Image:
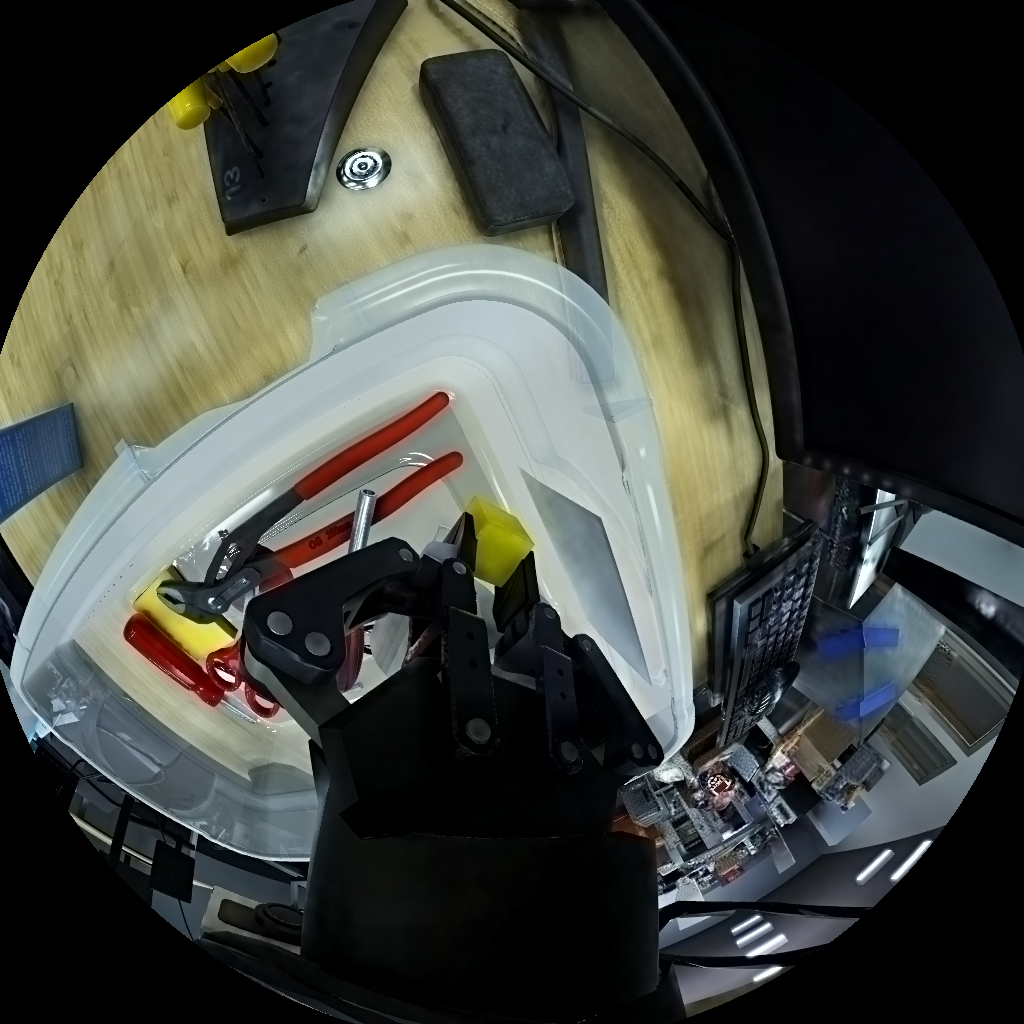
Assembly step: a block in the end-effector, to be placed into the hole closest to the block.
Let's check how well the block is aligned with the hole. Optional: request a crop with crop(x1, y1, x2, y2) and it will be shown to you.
crop(370, 480, 550, 660)
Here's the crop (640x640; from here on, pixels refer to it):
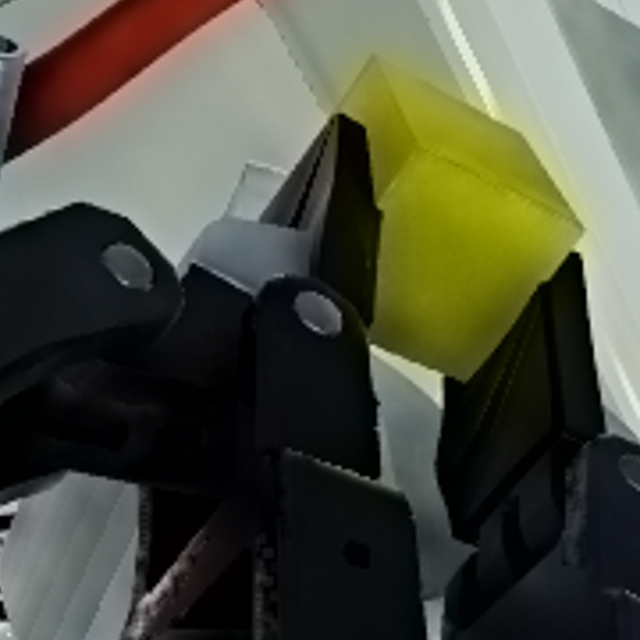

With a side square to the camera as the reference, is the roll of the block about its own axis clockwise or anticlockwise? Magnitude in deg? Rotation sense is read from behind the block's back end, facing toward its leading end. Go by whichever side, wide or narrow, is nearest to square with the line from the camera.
29° anticlockwise

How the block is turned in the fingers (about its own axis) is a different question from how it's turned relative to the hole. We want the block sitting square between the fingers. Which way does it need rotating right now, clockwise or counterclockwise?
It needs rotating clockwise, by 11°.

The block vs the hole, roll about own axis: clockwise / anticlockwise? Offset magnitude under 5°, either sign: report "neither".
anticlockwise

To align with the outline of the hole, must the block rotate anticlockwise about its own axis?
no

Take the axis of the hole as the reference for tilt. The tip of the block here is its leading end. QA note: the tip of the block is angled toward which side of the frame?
Left

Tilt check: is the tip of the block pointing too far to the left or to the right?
left

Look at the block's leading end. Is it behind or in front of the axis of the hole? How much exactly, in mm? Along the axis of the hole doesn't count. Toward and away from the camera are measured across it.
7.5 mm behind

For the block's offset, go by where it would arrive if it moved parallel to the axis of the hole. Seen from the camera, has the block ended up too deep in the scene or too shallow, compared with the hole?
Too deep

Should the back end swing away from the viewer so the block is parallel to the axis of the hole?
no

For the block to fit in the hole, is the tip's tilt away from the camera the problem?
No
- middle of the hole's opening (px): (300, 431)
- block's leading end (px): (366, 294)
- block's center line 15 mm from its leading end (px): (431, 203)
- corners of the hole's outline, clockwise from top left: (206, 341), (380, 401), (404, 526), (205, 465)
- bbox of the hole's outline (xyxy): [205, 341, 404, 526]
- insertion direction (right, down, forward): [-0.47, 0.84, 0.27]
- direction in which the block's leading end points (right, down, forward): [-0.57, 0.79, 0.22]
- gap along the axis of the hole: 18.1 mm
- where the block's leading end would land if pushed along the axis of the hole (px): (307, 400)
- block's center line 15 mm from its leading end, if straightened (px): (419, 198)
